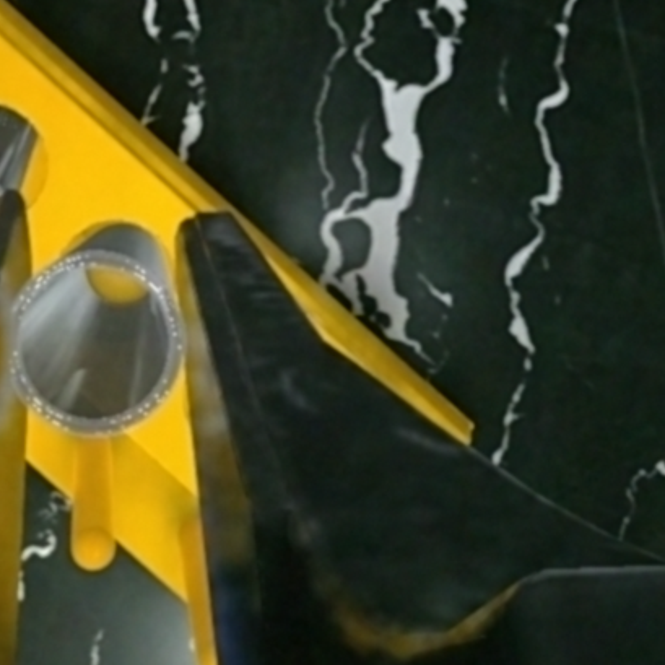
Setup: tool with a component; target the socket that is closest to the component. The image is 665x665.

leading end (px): (122, 263)
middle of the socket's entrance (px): (115, 280)
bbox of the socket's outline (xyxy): [55, 219, 176, 340]
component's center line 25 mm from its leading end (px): (120, 270)
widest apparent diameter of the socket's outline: 121 px
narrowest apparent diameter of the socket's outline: 119 px
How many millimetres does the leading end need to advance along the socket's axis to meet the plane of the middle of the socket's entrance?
Can't tell exactly from nearly end-on: about 0 to 8 mm. A side view would help.
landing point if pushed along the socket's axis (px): (122, 261)
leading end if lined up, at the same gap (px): (115, 282)
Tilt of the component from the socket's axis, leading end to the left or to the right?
right
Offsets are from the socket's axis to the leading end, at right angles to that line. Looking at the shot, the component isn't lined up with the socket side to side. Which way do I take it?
Left
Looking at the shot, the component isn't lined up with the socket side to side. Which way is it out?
Right
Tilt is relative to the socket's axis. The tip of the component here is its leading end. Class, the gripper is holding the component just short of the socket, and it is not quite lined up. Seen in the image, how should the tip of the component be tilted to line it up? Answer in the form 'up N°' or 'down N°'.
up 7°
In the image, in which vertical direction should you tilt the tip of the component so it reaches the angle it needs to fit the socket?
Up
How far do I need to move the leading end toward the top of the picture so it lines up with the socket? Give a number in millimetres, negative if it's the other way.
-3.3
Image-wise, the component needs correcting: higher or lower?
Lower
